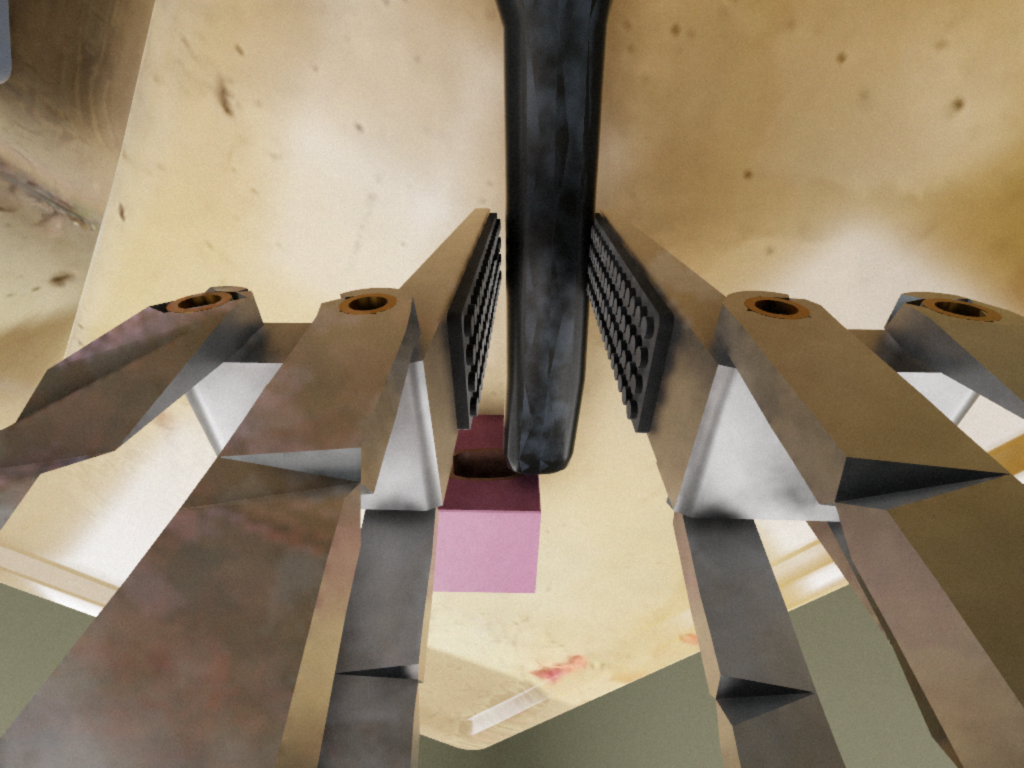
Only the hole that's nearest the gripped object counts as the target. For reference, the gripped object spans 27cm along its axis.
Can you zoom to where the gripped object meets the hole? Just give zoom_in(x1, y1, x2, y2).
zoom_in(370, 250, 750, 630)
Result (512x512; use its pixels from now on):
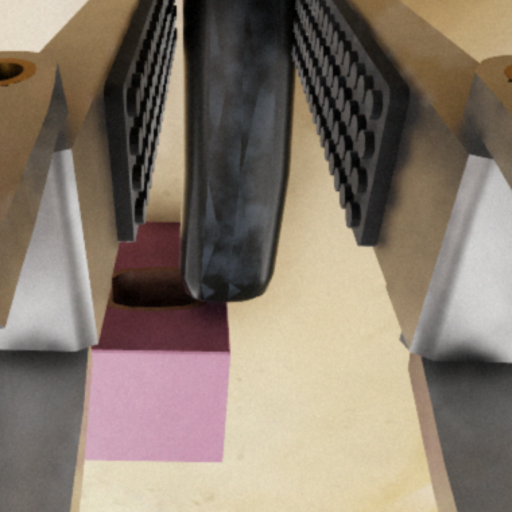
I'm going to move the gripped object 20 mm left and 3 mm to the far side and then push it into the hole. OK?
Yes. It's already straight, so go ahead.
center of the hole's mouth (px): [156, 287]
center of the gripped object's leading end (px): [225, 293]
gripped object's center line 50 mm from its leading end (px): [231, 132]
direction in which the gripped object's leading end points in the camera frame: [0.00, 0.86, 0.51]
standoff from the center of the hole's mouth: 2 mm
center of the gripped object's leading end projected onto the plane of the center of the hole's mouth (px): [224, 297]
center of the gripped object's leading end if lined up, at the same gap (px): [155, 283]
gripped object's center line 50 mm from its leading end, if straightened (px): [234, 133]
